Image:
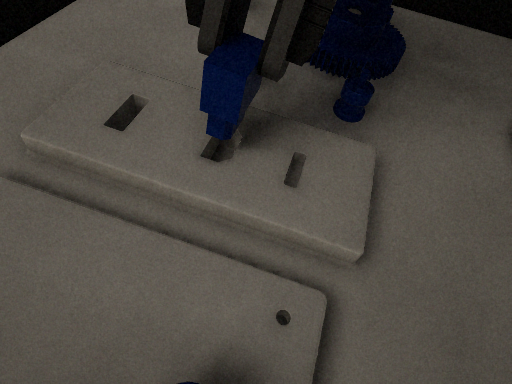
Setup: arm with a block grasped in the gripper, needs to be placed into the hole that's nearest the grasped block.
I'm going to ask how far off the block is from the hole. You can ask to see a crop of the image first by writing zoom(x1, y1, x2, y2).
zoom(120, 30, 300, 210)
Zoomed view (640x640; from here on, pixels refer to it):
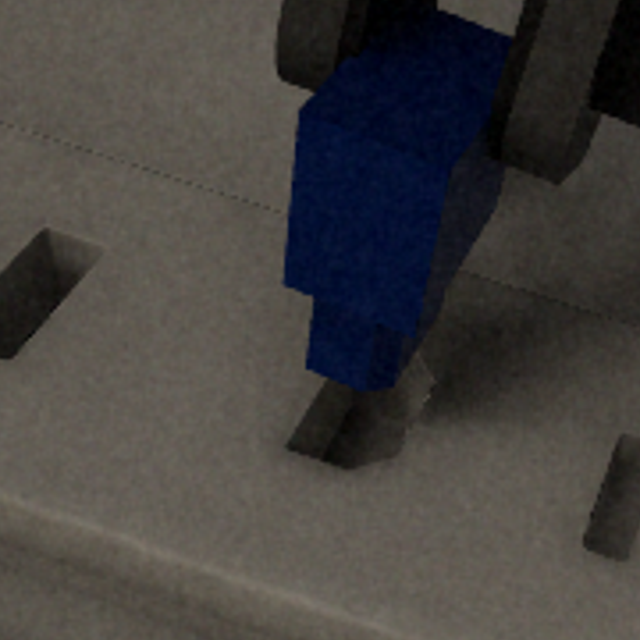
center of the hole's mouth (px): x=368, y=400
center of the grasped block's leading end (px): x=379, y=332
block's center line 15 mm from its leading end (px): x=403, y=198
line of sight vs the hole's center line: 45 deg
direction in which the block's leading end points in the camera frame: [-0.20, 0.60, 0.78]

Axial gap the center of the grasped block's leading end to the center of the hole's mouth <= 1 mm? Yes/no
no
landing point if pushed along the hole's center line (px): x=373, y=398

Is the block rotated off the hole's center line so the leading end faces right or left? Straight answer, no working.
left
